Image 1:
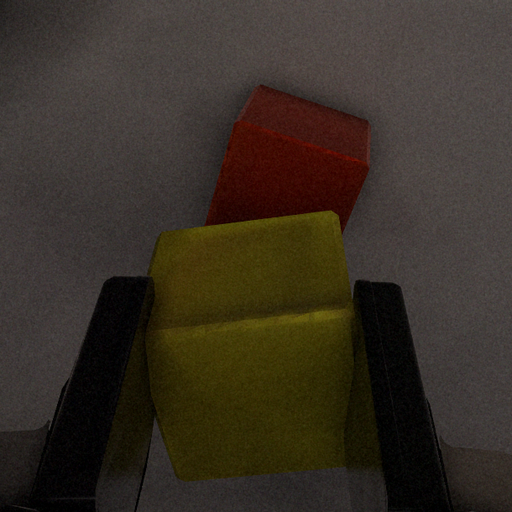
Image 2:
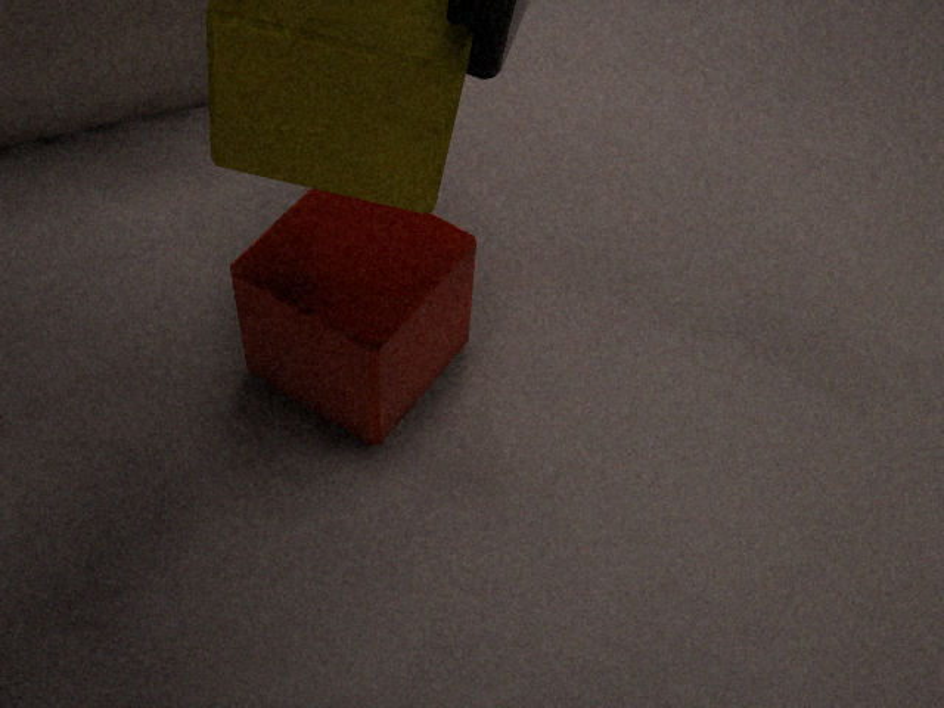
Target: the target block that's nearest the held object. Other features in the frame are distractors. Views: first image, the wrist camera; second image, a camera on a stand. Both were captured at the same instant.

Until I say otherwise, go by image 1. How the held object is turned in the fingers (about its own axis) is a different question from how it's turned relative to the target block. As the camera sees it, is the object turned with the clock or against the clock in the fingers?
against
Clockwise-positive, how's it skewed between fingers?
-11°
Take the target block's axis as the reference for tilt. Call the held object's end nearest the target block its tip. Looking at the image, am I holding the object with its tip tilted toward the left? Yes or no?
Yes
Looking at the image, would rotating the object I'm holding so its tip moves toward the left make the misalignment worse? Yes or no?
Yes
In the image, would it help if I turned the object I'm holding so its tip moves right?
Yes
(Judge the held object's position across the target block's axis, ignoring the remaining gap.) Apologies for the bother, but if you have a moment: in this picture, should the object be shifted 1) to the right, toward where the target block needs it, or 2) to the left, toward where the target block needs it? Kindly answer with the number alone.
2
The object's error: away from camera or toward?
Away from the camera.
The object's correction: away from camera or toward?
Toward the camera.
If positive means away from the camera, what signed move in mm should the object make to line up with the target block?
-2.1 mm
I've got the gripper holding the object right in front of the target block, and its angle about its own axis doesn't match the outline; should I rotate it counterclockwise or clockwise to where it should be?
Rotate it 25° clockwise.
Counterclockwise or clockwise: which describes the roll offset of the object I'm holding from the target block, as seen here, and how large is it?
Counterclockwise, 25°.
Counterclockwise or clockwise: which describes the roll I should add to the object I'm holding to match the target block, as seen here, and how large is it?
Clockwise, 25°.
